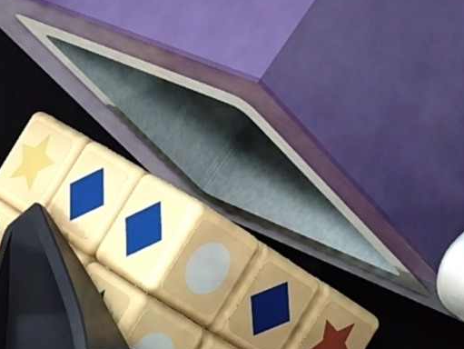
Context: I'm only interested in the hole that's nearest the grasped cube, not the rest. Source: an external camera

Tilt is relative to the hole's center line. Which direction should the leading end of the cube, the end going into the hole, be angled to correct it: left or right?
right
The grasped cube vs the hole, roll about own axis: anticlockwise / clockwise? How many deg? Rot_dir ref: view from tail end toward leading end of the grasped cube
anticlockwise, 2°
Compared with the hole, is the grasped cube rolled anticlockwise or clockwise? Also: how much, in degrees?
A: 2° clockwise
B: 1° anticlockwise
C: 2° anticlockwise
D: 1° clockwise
C
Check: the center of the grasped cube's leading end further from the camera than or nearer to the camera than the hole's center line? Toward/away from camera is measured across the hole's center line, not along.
further
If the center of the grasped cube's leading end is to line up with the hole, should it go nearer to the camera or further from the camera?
nearer
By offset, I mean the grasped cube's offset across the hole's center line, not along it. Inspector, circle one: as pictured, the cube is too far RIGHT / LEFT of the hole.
Right
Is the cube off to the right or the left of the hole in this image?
The right
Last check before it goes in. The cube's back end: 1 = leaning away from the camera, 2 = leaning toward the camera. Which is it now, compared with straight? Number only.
1
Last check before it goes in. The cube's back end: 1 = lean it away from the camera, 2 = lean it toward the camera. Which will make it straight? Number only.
2
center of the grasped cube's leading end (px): (209, 211)
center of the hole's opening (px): (221, 154)
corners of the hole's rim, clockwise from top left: (40, 31), (242, 108), (404, 278), (204, 192)
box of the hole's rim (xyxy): [40, 31, 404, 278]
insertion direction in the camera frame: [0.56, -0.81, 0.17]
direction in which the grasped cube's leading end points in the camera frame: [0.52, -0.85, 0.01]
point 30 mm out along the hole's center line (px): (133, 282)
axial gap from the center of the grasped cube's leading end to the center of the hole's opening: 8 mm
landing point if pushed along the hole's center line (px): (232, 178)
